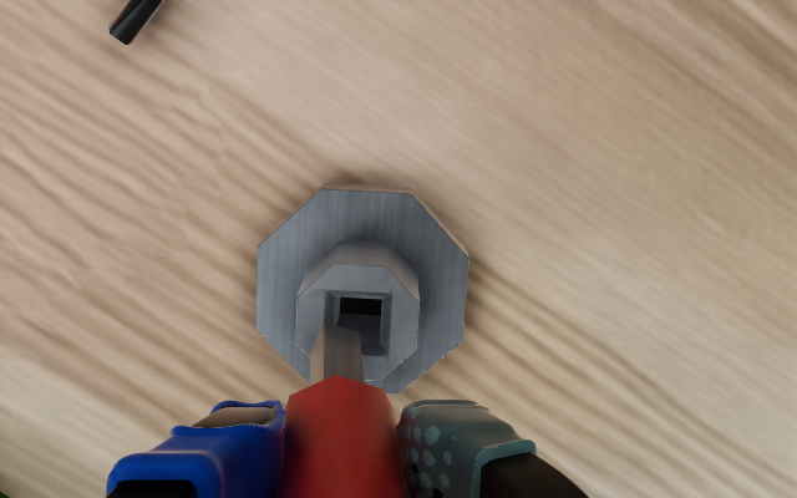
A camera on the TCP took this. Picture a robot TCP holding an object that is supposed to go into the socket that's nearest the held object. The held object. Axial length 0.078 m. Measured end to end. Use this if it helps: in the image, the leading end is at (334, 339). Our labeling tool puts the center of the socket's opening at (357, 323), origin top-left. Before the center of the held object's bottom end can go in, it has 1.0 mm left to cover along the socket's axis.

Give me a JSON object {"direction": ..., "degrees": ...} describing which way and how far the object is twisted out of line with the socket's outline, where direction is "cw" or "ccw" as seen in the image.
{"direction": "cw", "degrees": 17}
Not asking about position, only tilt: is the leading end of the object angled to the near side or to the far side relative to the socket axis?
Near side
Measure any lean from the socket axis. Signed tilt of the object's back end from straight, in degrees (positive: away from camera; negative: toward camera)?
+4°
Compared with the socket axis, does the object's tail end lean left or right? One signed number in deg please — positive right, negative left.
6
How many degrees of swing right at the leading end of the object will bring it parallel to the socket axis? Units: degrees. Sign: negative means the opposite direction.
6
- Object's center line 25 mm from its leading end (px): (337, 401)
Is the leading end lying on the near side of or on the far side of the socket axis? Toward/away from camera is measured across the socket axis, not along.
Far side
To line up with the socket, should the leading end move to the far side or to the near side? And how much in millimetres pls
Near side, 4 mm
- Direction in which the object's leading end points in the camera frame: [-0.09, -0.33, 0.94]
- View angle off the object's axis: 25°
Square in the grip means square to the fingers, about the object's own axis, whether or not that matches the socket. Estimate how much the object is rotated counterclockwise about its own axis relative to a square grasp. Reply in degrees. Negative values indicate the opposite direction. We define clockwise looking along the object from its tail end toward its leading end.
-18
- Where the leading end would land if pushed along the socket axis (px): (335, 338)
